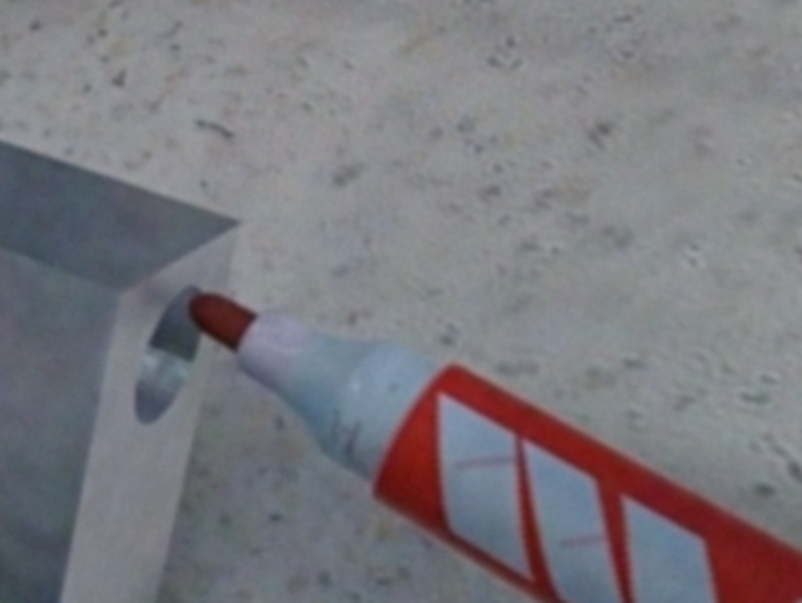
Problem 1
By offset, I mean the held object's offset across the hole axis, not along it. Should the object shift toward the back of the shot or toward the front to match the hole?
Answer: Toward the back

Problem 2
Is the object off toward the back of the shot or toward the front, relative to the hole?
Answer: Toward the front

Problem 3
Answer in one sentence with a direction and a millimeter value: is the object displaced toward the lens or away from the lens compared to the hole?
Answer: It is displaced 4.6 mm toward the lens.

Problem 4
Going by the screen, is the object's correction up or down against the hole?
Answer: The correction is down on the screen.

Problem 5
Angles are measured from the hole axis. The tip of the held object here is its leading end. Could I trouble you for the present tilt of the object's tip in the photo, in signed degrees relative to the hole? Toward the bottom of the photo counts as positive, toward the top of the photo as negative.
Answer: -9°

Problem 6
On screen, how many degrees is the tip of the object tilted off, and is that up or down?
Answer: 9°, up

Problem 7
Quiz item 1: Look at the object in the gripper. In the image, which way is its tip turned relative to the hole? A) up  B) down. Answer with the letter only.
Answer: A

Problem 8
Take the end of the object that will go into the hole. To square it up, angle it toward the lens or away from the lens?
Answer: Toward the lens

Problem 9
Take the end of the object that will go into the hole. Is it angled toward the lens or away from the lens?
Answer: Away from the lens
